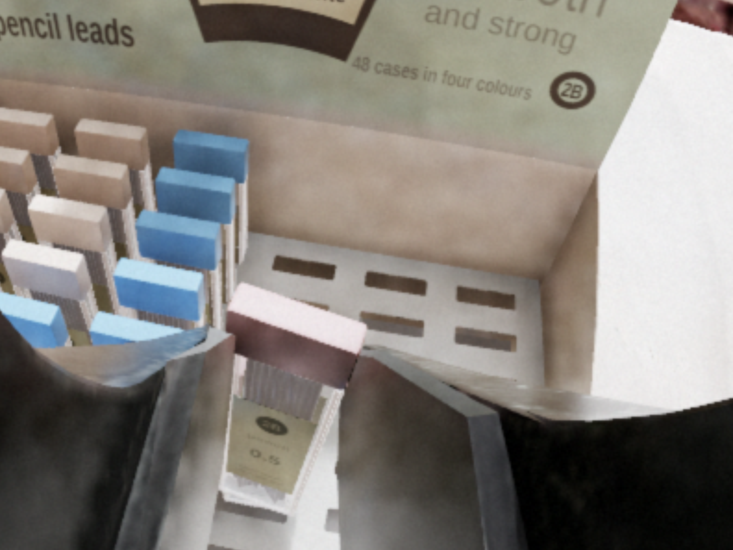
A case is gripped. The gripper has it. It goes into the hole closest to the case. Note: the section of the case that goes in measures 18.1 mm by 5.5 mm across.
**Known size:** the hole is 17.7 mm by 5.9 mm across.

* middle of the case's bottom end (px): (258, 493)
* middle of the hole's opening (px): (249, 504)
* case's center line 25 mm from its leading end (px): (267, 453)
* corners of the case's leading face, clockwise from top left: (224, 469), (300, 496), (292, 518), (215, 489)
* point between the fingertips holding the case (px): (291, 330)
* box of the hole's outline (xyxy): [210, 486, 289, 522]
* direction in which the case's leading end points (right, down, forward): [-0.07, 0.67, 0.74]
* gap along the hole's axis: 3.6 mm
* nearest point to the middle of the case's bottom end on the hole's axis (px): (249, 499)
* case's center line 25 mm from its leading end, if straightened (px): (260, 450)
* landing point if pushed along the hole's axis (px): (258, 498)

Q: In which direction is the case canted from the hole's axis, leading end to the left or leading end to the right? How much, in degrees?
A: 3 deg left

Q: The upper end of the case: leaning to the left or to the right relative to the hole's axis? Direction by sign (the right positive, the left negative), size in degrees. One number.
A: +3

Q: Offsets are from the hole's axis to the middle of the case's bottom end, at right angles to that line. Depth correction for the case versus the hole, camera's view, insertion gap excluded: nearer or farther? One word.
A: nearer

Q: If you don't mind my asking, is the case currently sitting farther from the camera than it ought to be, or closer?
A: farther

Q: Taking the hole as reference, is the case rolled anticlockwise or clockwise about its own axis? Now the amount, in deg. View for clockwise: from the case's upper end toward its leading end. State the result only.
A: 8 deg clockwise

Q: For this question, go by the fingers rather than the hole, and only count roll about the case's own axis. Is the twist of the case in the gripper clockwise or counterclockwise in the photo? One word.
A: clockwise

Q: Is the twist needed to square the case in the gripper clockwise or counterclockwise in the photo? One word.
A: counterclockwise
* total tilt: 3 deg
